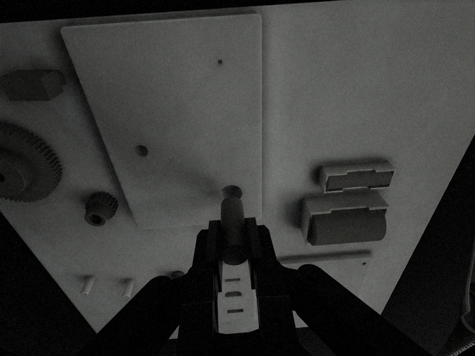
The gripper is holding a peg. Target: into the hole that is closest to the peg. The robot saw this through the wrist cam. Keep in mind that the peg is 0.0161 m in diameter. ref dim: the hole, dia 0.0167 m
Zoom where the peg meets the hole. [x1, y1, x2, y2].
[140, 180, 260, 300]
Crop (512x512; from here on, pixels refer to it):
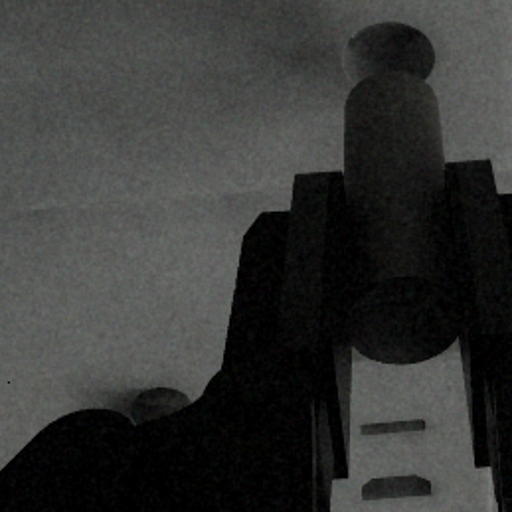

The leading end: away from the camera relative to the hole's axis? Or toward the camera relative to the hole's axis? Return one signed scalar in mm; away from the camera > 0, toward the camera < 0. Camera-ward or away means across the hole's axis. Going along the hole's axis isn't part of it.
-1.8

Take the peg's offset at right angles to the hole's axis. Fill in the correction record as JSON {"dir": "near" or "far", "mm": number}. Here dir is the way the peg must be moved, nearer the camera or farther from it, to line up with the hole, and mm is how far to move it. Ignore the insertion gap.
{"dir": "far", "mm": 1.8}

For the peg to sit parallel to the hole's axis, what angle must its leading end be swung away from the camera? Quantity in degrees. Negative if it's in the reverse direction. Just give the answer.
-6

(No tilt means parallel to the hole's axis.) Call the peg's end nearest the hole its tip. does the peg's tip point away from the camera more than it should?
yes
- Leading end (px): (391,108)
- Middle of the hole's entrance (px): (388,59)
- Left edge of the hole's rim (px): (342,62)
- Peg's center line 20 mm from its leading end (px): (395,183)
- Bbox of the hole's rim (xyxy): [342, 23, 434, 94]
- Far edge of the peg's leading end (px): (394,146)
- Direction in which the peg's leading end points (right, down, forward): [-0.05, -0.49, 0.87]
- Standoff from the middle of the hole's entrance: 15.6 mm
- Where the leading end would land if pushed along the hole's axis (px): (388,51)
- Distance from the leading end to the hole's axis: 1.8 mm
